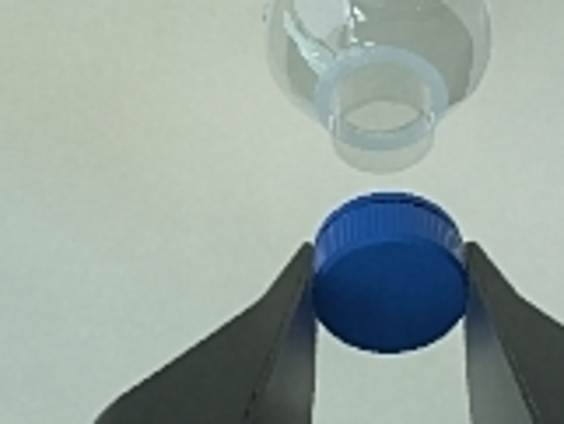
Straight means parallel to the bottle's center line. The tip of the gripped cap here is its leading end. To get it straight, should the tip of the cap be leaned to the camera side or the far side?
Lean it 12.4° to the camera side.

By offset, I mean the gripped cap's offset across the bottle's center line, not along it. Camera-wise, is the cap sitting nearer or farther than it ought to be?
farther
